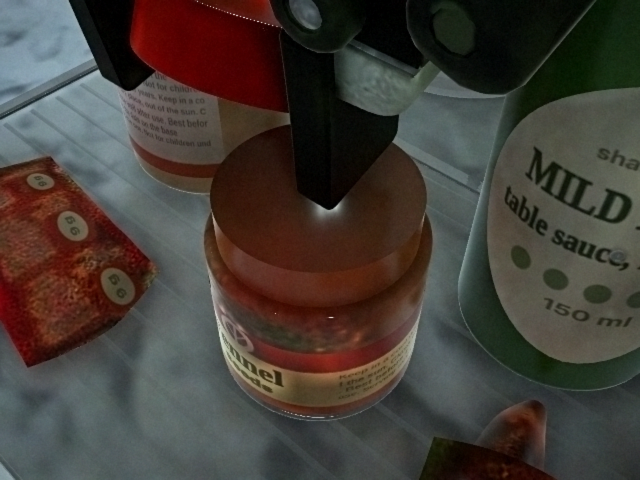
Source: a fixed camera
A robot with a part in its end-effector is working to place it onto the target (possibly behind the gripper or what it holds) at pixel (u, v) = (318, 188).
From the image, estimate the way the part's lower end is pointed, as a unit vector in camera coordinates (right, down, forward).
[-0.25, 0.84, 0.49]
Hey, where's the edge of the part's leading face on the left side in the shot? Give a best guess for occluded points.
(131, 36)
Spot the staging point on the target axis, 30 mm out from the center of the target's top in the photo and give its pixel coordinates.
(318, 43)
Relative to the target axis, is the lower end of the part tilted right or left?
Left
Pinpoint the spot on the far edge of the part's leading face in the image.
(248, 33)
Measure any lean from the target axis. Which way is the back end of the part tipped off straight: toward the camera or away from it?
The back end is tipped away from the camera.
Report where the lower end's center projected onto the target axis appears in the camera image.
(318, 123)
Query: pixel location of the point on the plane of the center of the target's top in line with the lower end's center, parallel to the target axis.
(259, 130)
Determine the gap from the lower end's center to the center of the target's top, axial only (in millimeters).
15 mm
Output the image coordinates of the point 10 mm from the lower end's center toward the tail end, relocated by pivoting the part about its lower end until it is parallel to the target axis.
(250, 15)
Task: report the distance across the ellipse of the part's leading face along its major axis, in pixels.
248 px
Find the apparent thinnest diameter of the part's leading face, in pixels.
71 px
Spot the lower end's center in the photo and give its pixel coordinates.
(254, 65)
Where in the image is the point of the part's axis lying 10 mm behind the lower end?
(266, 10)
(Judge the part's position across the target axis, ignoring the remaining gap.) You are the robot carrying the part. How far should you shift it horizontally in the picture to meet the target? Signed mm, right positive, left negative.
+11 mm
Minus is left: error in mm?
-11 mm
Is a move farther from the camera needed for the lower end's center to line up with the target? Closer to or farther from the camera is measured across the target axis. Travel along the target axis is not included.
No
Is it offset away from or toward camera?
Away
